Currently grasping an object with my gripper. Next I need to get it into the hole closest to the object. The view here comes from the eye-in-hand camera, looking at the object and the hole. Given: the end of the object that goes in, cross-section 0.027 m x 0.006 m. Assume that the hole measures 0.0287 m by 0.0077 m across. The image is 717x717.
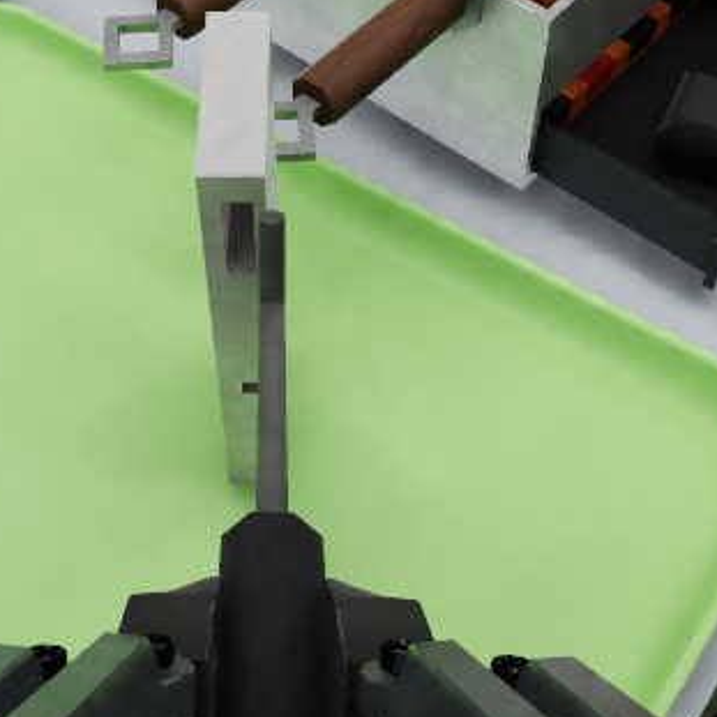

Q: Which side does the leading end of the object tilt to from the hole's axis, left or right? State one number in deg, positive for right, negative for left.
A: 0
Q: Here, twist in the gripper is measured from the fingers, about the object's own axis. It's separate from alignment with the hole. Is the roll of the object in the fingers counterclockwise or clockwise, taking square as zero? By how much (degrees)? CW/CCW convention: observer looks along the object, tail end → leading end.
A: 1 degree counterclockwise
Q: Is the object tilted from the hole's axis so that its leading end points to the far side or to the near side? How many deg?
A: 25 degrees to the far side
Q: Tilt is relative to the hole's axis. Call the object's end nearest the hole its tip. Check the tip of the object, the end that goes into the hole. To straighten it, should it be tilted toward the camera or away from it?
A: Toward the camera
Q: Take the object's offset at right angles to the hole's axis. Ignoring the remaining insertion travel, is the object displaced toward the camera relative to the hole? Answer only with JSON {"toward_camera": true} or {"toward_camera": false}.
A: {"toward_camera": true}
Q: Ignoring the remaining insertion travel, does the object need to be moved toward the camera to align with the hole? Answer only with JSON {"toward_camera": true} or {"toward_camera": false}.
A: {"toward_camera": false}
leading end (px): [272, 262]
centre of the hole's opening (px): [239, 240]
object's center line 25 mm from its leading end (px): [272, 315]
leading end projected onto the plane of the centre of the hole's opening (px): [273, 215]
